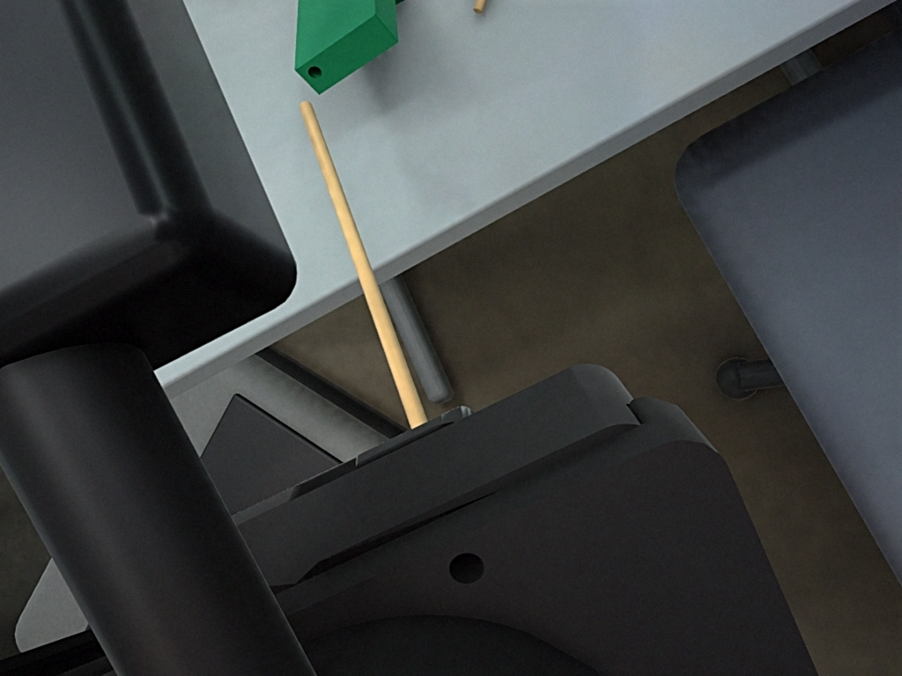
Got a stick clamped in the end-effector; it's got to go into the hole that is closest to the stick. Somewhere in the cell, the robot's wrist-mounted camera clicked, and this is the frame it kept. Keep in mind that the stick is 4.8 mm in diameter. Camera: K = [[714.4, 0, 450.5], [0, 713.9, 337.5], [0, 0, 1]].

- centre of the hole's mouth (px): (314, 72)
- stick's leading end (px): (305, 105)
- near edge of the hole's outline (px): (315, 66)
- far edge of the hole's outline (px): (314, 78)
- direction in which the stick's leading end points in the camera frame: [-0.33, -0.78, 0.53]
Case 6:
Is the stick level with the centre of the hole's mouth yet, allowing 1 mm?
no
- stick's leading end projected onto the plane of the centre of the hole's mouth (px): (307, 54)
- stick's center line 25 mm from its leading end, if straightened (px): (303, 150)
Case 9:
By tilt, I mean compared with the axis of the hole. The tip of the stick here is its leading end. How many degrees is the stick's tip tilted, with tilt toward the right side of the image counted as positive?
-13.6°
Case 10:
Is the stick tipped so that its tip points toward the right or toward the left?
Its tip points toward the left.
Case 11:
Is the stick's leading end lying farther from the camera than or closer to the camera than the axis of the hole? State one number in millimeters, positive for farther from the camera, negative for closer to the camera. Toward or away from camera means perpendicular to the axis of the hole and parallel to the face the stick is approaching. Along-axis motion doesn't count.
-7.8
